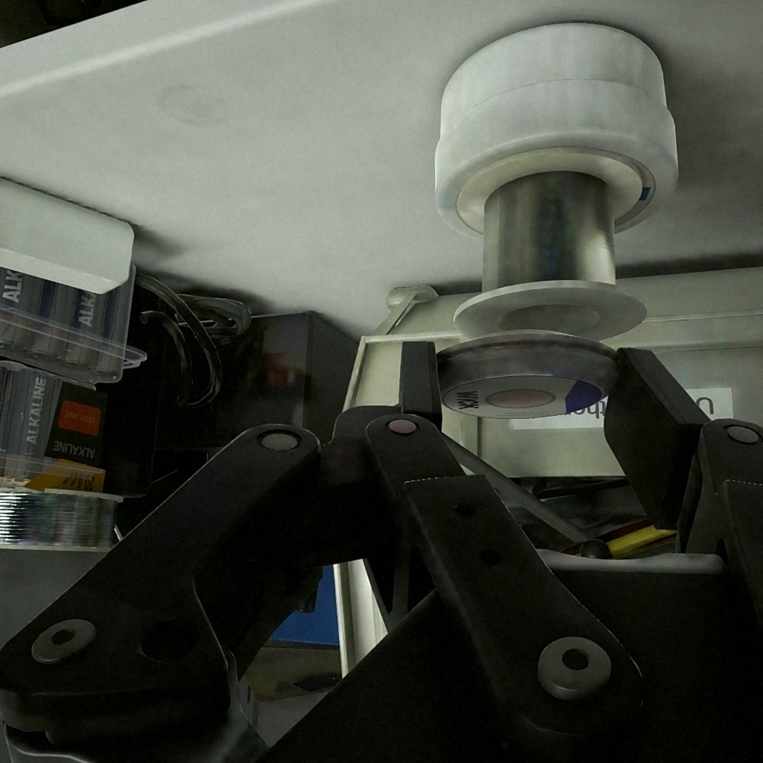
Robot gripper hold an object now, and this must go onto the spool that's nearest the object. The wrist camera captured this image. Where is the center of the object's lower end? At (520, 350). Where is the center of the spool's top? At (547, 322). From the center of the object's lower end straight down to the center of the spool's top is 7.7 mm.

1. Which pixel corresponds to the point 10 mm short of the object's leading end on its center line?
(521, 393)
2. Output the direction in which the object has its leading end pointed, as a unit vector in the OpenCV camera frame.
[0.02, -0.95, 0.30]
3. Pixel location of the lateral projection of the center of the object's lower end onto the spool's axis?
(548, 354)
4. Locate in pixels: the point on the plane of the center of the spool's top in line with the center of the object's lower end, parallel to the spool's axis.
(519, 318)
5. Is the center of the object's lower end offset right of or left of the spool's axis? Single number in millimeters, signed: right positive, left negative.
-6.3
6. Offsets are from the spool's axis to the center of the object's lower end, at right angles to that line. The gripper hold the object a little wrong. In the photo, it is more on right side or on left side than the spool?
Left side
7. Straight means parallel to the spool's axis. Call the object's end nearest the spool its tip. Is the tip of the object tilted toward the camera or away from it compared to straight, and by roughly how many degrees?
Away from the camera, 3.5°
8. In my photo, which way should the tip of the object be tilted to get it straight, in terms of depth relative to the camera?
Toward the camera
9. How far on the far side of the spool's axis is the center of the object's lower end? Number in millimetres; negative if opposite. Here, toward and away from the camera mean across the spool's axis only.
-3.3
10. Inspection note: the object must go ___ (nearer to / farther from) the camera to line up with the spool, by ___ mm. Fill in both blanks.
Farther from, 3.3 mm
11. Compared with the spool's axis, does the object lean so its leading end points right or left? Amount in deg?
left, 2.0°
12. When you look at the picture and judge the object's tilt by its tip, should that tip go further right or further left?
The tip should go further right.
